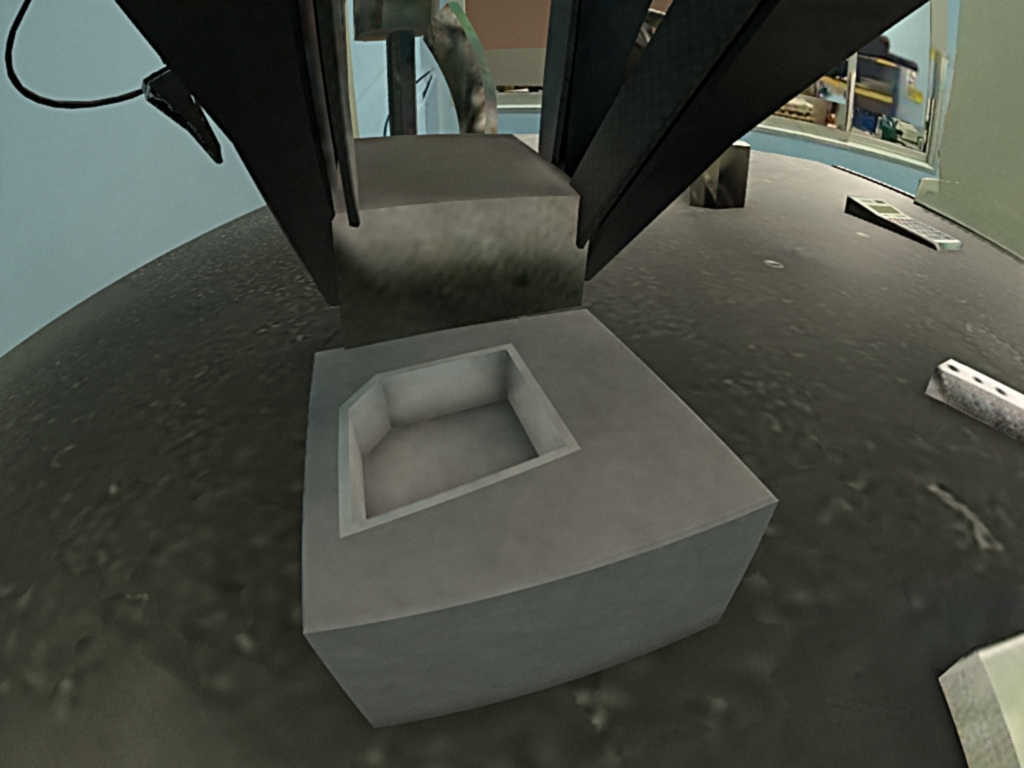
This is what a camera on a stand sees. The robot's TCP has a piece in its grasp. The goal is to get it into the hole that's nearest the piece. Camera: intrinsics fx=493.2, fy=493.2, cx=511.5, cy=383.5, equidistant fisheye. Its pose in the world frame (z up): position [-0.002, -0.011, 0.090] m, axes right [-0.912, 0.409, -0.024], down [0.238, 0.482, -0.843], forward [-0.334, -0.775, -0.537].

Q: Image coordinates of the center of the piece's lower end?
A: (450, 280)

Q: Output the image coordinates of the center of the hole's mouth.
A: (444, 418)

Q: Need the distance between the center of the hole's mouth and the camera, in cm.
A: 9.0 cm

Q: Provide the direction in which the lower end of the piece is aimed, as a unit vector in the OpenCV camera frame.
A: [-0.05, 0.84, 0.53]

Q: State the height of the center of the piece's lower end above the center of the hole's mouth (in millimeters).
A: 26

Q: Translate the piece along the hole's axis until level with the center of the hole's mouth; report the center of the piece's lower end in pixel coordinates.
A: (462, 415)

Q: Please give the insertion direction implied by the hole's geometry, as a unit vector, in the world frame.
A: [0.00, 0.00, -1.00]

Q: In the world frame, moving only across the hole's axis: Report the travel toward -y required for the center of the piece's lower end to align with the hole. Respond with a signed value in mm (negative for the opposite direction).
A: 0

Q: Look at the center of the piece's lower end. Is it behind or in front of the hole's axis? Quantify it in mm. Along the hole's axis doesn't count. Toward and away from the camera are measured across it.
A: 0 mm

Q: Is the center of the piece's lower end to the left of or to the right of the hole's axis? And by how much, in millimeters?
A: 3 mm right

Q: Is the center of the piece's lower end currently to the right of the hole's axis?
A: Yes

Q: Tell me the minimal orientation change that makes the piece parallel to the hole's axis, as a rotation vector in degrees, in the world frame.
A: [2, 4, 0]
